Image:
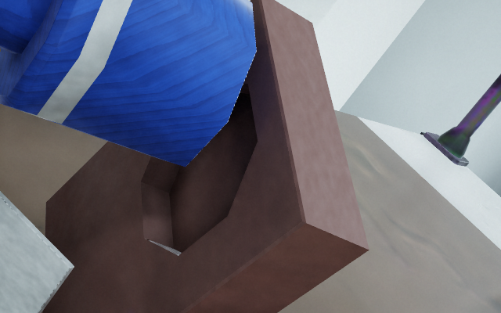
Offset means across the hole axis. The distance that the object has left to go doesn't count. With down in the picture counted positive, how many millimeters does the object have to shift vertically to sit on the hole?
27 mm

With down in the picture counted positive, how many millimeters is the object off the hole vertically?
-27 mm

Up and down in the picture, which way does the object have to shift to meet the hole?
Down

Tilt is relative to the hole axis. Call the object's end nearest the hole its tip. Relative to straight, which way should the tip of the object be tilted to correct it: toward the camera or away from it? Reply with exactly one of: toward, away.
away

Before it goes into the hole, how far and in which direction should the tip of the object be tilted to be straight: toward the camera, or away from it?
7° away from the camera

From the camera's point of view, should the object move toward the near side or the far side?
Toward the far side.

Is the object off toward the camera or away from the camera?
toward the camera

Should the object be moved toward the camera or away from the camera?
away from the camera
